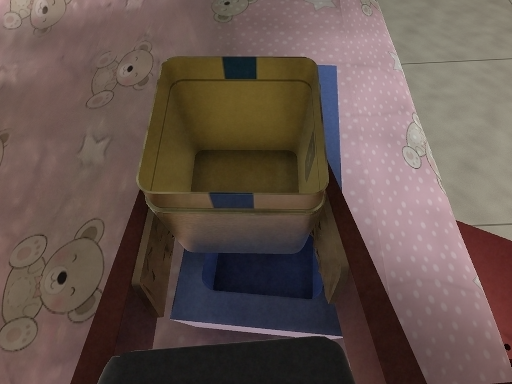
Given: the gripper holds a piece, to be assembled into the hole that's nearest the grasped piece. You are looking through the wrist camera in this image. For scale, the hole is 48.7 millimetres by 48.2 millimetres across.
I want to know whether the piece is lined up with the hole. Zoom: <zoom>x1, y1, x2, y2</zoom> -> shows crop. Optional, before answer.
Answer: <zoom>100, 60, 410, 370</zoom>
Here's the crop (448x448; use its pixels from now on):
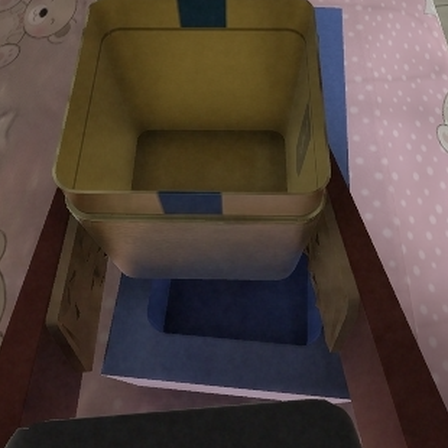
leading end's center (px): (209, 197)
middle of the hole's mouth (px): (238, 254)
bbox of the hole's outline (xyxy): [143, 178, 322, 347]
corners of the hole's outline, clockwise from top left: (170, 178), (320, 188), (322, 347), (143, 331)
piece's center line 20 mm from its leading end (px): (205, 162)
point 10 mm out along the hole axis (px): (238, 242)
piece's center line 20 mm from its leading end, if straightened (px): (203, 160)
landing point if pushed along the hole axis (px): (211, 217)
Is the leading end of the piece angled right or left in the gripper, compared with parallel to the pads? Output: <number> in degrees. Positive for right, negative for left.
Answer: -0.1
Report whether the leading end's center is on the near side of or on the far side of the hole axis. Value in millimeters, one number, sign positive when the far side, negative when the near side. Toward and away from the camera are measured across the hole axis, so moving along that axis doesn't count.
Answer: 12.7
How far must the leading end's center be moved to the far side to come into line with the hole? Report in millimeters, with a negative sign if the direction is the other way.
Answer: -12.7
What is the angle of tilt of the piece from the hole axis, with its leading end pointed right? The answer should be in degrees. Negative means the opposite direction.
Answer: -1.0
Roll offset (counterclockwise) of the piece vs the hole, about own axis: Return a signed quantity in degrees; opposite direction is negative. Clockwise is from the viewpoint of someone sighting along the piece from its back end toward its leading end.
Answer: 4.2
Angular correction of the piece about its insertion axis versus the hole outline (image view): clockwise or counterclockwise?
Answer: clockwise
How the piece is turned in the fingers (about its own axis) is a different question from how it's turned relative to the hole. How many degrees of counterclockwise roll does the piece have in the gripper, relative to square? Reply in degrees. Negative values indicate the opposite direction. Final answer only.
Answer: -5.3
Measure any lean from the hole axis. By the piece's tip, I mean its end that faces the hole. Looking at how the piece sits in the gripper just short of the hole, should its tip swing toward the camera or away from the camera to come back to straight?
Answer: Its tip should swing 1.6° toward the camera.
